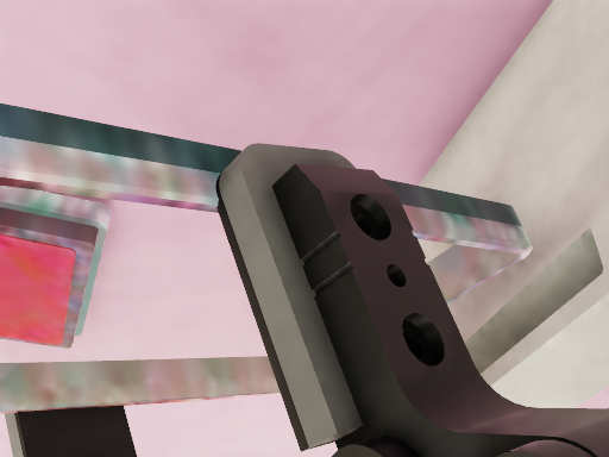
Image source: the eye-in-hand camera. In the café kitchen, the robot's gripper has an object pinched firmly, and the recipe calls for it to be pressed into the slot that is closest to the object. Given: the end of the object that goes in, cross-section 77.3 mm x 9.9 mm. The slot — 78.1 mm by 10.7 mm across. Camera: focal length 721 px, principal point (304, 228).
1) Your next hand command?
Swing the object's tail end 5.8° toward the top of the picture and 26.0° further from the camera, pivoting on its leading end. Move the object 2.3 mm toward the bottom of the picture and 3.8 mm nearer to the camera. Then slide it straight in.
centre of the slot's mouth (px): (488, 343)
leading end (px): (394, 313)
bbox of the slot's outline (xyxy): [411, 226, 604, 428]
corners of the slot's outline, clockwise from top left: (411, 391), (590, 226), (604, 271), (414, 428)
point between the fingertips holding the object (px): (144, 283)
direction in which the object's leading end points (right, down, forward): [0.74, 0.11, 0.66]
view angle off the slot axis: 59.4°
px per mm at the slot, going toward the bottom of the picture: 4.4
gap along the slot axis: 22.7 mm
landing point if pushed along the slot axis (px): (482, 331)
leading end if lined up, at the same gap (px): (399, 324)
